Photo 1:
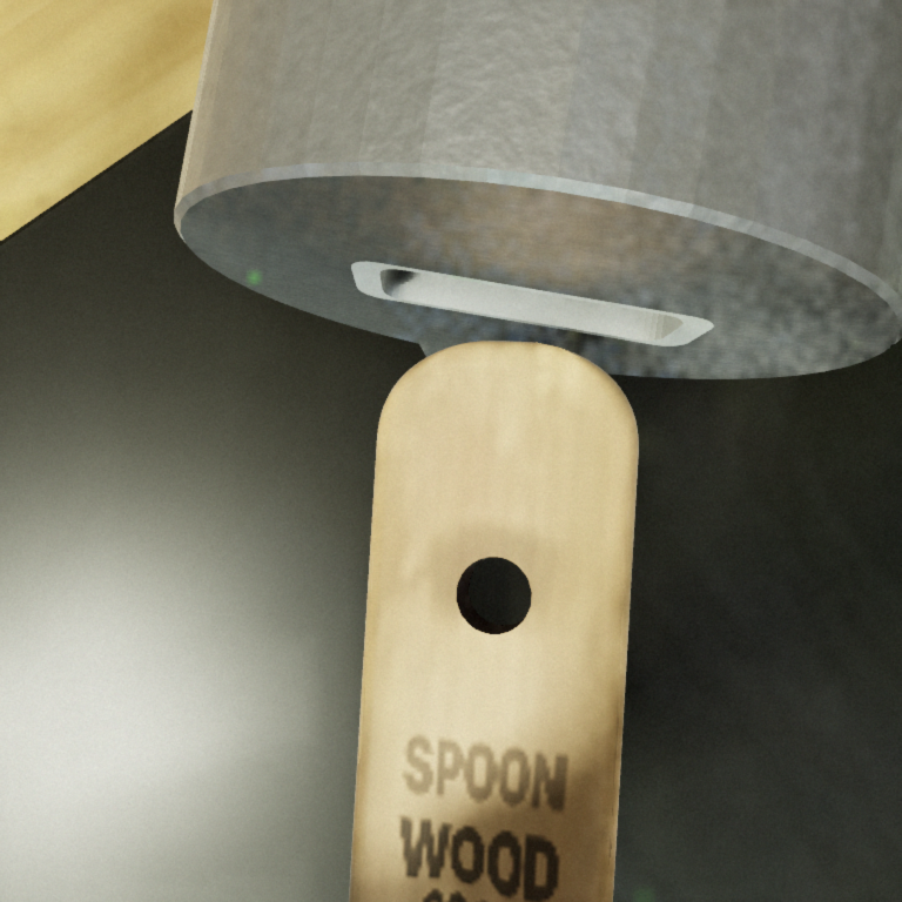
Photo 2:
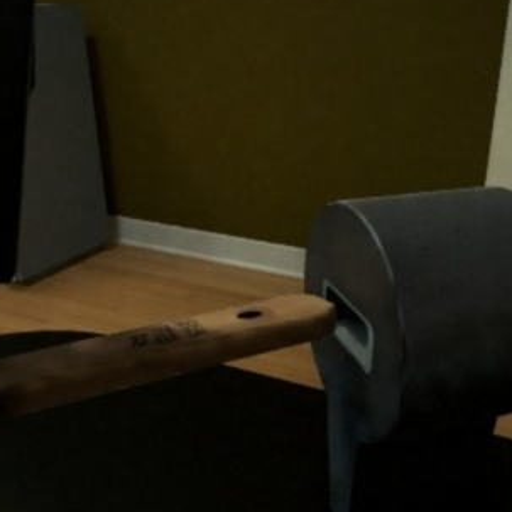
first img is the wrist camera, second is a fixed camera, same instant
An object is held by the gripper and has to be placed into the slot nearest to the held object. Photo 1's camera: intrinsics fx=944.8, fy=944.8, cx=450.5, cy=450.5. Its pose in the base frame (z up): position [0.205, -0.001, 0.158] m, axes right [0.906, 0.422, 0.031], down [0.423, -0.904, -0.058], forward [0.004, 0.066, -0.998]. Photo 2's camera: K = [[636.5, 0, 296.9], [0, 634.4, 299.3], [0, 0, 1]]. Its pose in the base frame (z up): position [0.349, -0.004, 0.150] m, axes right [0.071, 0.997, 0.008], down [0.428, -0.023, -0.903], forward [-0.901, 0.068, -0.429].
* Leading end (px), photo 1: (512, 345)
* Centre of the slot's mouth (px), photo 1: (527, 307)
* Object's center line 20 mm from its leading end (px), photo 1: (498, 580)
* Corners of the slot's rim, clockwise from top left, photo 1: (378, 265), (691, 319), (656, 342), (383, 296)
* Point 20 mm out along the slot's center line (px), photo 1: (491, 527)
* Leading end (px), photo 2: (328, 310)
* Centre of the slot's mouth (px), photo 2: (345, 323)
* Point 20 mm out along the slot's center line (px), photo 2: (270, 335)
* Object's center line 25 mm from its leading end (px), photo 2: (235, 330)
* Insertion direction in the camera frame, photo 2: [0.94, -0.14, 0.31]
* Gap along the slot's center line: 4.3 mm
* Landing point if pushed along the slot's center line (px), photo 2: (344, 308)
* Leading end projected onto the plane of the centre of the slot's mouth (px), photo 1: (520, 295)
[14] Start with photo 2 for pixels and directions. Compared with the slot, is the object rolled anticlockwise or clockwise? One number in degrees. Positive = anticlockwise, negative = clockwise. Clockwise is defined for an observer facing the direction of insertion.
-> 12
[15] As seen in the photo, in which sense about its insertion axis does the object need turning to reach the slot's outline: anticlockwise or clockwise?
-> clockwise
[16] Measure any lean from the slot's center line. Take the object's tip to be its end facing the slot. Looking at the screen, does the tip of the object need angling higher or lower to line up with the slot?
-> Lower
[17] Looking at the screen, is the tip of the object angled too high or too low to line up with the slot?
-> Too high
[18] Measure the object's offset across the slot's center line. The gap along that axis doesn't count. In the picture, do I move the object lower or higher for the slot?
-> Move it lower in the picture.
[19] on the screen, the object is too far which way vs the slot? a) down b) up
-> b
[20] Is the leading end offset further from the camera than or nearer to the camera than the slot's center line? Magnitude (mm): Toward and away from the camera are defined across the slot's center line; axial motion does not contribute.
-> Nearer, 1.0 mm
